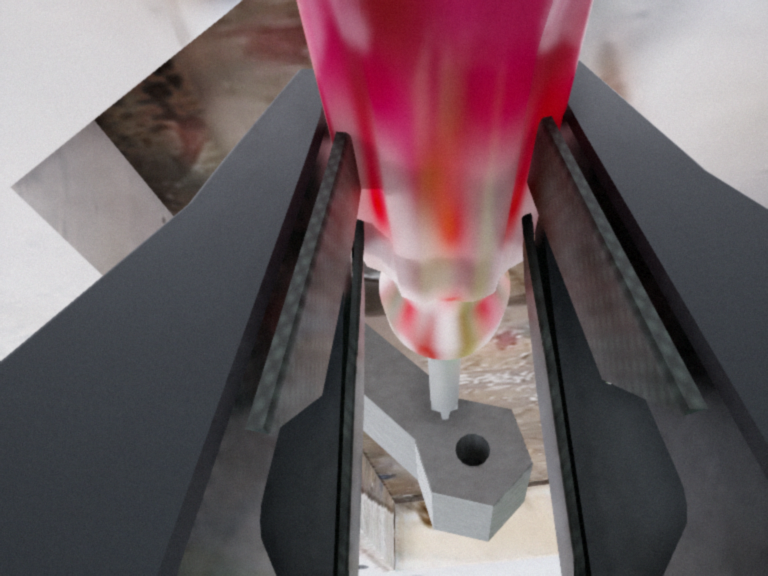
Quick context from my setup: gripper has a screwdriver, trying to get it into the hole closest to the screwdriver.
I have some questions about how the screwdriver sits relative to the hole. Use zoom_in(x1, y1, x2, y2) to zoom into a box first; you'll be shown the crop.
zoom_in(350, 300, 540, 490)
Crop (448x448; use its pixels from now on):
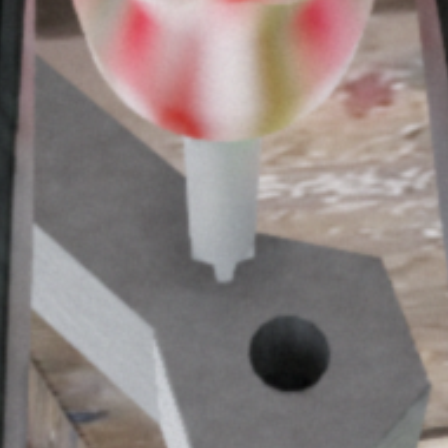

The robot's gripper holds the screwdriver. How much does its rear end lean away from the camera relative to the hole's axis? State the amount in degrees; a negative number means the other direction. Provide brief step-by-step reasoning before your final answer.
If it were straight, the screwdriver would be seen about 23° from end-on
It's seen about 12° from end-on
Its rear end leans 23 - 12 = 11° towards the camera, so its leading end points away from the camera
Answer: -11

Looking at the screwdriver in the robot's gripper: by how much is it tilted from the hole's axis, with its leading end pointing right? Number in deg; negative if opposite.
-1

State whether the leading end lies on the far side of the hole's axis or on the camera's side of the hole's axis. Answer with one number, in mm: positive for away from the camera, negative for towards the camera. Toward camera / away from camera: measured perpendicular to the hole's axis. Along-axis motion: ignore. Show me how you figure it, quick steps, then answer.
Leading end at (222, 259), hole at (289, 353)
Gap along the axis ≈ 1.5 mm
Pushed straight in, it lands at (222, 265)
Its miss has a component of 85.1 px away from the camera
Scale that way ≈ 9.88 px/mm
Offset = 85.1 / 9.88 = 8.6 mm
Answer: 8.6
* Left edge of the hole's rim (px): (248, 351)
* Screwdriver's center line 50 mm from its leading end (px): (223, 113)
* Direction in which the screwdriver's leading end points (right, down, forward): [0.06, 0.34, 0.94]
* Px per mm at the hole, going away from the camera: 10.1
